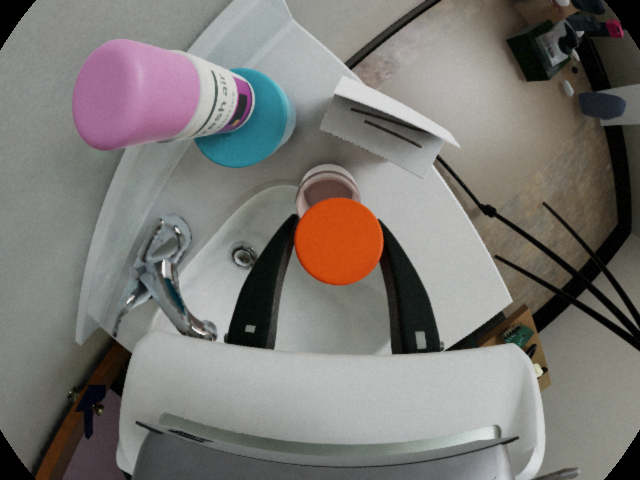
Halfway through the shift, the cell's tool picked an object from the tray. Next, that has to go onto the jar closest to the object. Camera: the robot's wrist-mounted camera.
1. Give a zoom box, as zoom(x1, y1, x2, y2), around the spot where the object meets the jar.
zoom(280, 140, 440, 300)
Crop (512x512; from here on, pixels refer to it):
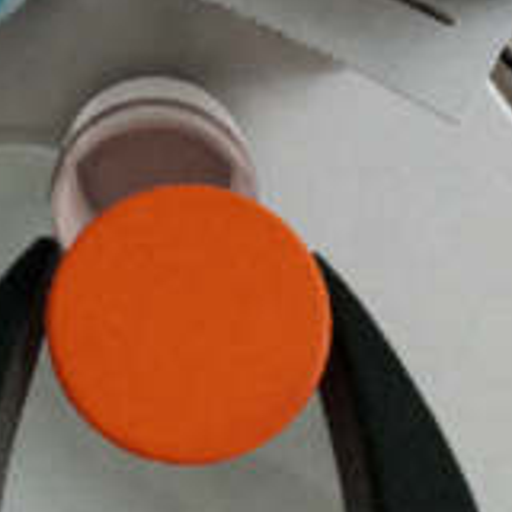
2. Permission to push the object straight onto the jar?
No. Tilt the object's back end 38° away from the camera, pivoting on its leading end. Move the object 7 mm left and 14 mm towards the camera. Then guide it straight on.
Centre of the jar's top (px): [153, 220]
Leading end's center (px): [186, 335]
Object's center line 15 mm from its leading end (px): [188, 320]
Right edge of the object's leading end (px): [315, 332]
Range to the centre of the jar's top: 19.8 cm
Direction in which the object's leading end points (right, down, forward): [0.04, 0.21, 0.98]
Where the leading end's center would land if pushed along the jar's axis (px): [182, 272]
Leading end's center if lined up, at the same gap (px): [152, 275]
